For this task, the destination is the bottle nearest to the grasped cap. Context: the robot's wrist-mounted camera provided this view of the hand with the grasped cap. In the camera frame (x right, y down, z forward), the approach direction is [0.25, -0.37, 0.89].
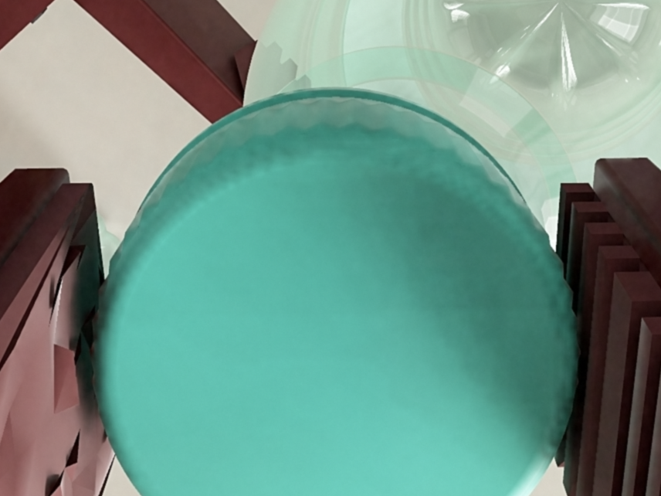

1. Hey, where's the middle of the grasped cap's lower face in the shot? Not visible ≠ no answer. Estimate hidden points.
(334, 298)
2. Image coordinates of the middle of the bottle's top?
(397, 234)
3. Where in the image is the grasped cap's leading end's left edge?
(124, 296)
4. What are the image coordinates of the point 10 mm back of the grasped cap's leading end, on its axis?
(336, 341)
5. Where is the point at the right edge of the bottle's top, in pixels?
(585, 250)
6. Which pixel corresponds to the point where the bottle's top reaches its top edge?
(400, 47)
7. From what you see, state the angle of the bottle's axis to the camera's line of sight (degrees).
22
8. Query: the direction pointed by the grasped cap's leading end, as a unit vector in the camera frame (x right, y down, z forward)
[-0.03, -0.30, 0.95]
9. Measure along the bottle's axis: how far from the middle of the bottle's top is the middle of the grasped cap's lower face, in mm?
15 mm
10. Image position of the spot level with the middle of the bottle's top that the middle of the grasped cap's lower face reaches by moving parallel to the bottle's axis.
(380, 238)
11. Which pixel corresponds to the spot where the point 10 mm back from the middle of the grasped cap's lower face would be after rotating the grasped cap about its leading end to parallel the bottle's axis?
(296, 350)
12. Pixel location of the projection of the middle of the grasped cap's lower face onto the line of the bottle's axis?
(355, 295)
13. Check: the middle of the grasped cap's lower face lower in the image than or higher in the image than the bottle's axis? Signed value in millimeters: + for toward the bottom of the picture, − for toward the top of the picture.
0
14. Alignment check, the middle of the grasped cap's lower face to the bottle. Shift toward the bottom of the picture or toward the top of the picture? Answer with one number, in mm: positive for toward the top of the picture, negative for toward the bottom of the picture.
0
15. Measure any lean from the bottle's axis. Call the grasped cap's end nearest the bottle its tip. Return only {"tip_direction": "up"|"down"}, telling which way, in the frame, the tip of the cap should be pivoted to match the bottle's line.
{"tip_direction": "up"}
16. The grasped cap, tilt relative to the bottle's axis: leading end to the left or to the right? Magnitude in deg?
16° left
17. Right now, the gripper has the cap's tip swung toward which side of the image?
Left
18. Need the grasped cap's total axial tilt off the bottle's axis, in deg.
17
